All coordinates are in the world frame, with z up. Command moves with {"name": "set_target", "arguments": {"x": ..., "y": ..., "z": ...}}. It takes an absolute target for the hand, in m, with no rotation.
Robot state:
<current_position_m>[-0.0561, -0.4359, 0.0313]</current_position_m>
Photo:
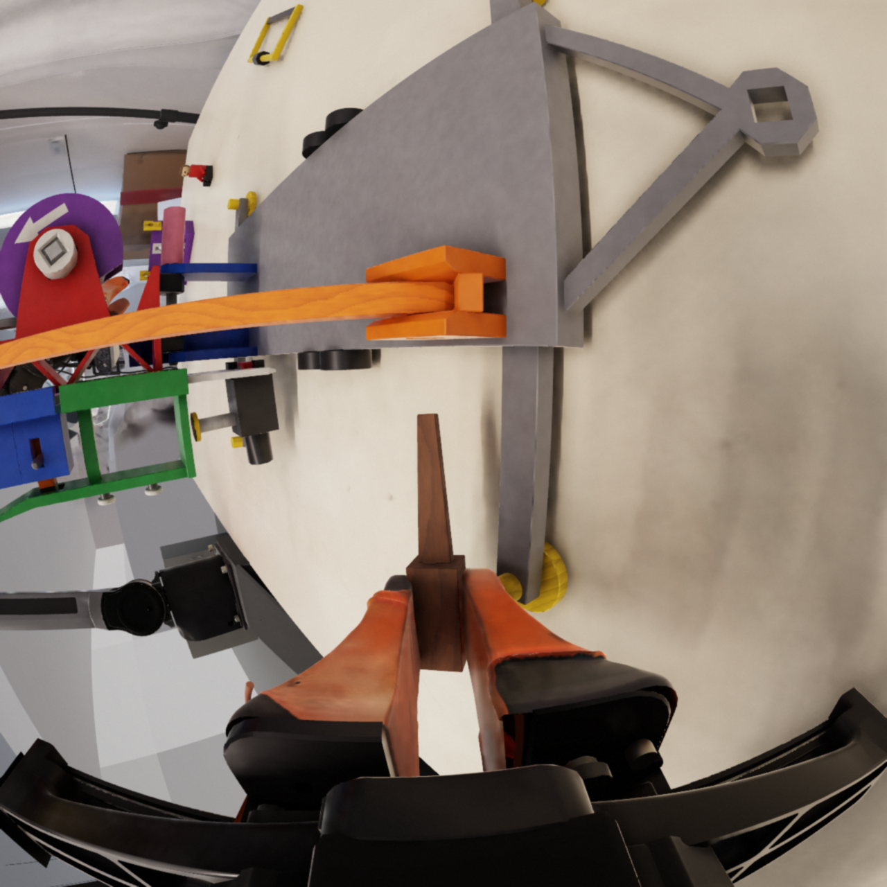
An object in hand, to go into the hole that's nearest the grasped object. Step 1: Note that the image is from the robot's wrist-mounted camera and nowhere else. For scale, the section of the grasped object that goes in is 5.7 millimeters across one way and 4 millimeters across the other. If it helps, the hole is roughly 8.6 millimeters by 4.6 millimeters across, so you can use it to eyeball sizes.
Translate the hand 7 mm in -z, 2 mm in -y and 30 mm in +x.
{"name": "set_target", "arguments": {"x": -0.0261, "y": -0.4379, "z": 0.0243}}
